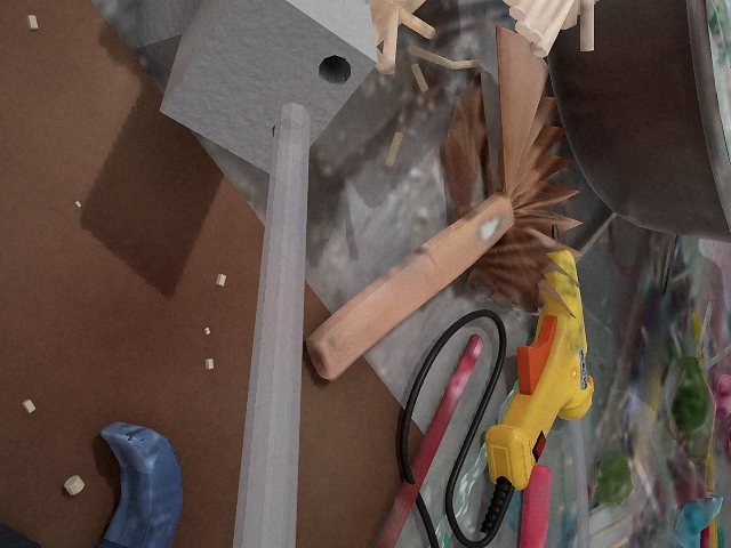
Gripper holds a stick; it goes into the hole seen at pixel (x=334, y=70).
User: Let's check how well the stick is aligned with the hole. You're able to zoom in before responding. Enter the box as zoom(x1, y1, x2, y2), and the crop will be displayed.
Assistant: zoom(140, 0, 440, 300)
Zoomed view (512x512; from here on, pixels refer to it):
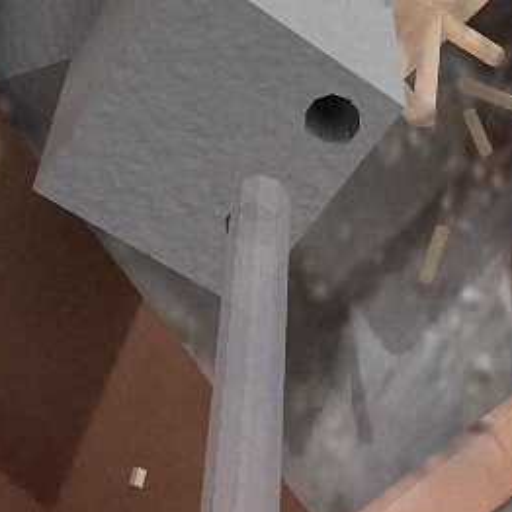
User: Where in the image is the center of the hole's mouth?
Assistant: (332, 120)
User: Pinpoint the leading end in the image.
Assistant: (261, 200)
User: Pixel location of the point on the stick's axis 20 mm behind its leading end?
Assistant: (255, 291)
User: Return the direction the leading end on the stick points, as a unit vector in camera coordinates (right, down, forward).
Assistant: [-0.04, -0.65, 0.76]
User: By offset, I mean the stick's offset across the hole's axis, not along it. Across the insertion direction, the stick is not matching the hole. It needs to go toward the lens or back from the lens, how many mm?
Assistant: Back from the lens, 4 mm.
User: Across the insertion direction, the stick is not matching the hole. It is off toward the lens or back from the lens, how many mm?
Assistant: Toward the lens, 4 mm.
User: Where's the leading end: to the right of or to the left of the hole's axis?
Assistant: Left
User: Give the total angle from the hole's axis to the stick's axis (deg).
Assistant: 0.9
